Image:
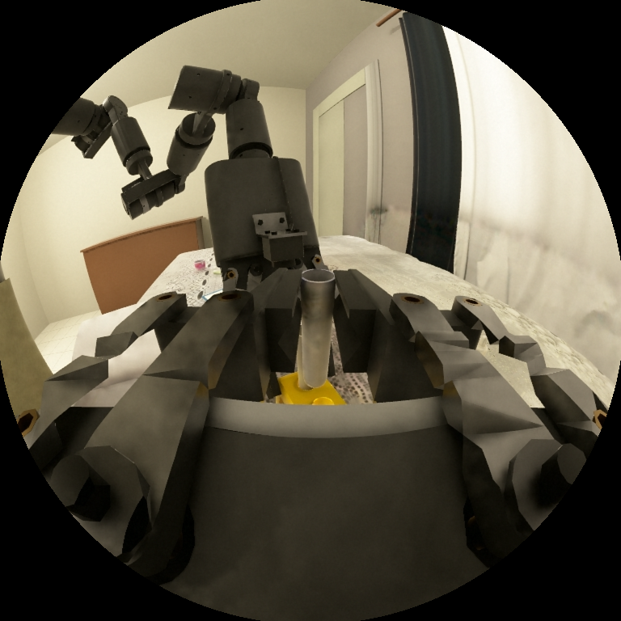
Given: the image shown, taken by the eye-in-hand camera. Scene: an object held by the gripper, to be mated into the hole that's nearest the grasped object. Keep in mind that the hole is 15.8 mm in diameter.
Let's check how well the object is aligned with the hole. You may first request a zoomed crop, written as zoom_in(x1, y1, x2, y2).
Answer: zoom_in(210, 270, 380, 440)
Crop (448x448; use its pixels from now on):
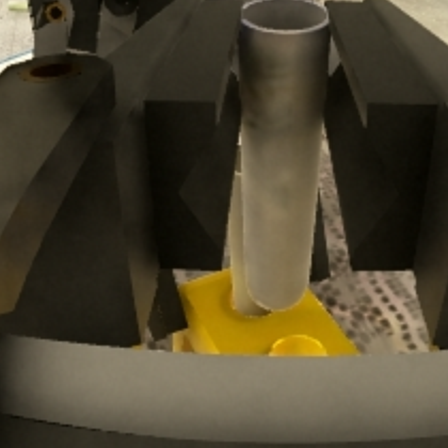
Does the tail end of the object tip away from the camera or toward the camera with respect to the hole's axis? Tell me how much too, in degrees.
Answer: toward, 3°
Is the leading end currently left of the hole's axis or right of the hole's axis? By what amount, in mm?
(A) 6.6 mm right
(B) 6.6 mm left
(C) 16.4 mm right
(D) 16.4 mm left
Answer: B
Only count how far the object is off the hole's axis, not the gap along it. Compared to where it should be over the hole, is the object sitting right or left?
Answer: left
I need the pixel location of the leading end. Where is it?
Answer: [276, 294]
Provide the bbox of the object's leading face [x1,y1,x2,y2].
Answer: [250, 275, 302, 314]
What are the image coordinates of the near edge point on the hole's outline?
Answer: [297, 379]
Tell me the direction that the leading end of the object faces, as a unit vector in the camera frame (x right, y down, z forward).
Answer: [-0.01, 0.85, 0.53]
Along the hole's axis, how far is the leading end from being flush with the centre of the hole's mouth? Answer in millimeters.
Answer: 27.7 mm
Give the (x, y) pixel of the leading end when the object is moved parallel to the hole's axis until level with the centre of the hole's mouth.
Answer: [275, 357]
